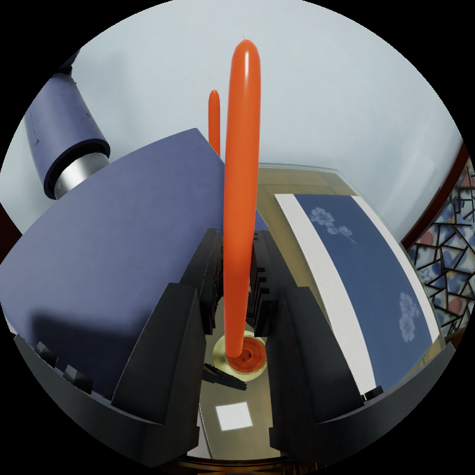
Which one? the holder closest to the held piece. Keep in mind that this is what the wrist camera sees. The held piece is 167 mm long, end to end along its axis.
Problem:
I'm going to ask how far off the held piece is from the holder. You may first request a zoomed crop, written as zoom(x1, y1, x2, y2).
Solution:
zoom(190, 300, 300, 410)
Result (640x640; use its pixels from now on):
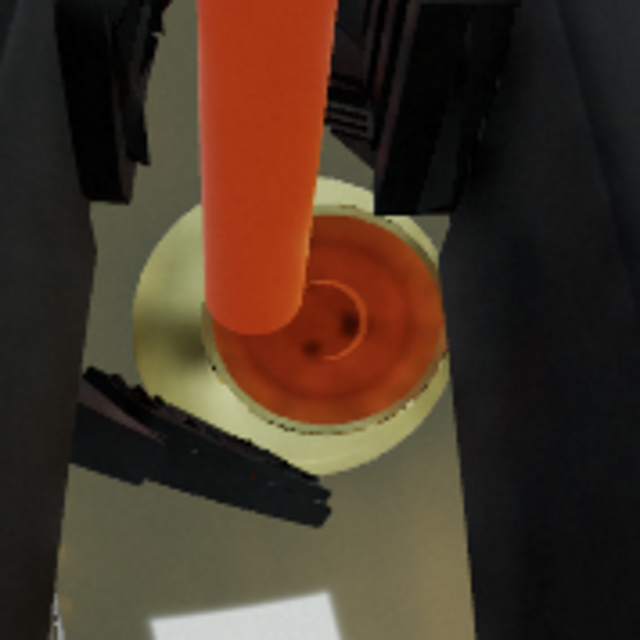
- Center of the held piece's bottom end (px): x=253, y=297
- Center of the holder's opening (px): x=328, y=319
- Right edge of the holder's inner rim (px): x=437, y=314
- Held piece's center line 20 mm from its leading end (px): x=256, y=216
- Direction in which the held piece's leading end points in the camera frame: [-0.04, 0.91, 0.42]
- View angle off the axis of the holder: 6 degrees
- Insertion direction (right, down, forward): [-0.05, 0.65, 0.76]
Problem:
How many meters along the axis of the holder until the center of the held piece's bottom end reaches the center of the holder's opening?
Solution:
Can't tell exactly when looking along the axis: about 0.018 to 0.034 m. A look from the side would help.
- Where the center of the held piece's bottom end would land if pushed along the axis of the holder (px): x=249, y=303
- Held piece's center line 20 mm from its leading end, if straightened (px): x=258, y=289
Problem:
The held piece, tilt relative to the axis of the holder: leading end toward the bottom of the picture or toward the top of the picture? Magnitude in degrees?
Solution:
24 degrees down
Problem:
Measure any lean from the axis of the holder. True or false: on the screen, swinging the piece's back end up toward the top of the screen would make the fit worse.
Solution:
True
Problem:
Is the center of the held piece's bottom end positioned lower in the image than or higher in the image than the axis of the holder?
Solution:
Higher
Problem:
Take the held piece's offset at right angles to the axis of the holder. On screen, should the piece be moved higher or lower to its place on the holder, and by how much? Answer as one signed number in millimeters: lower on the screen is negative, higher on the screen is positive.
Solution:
-2 mm
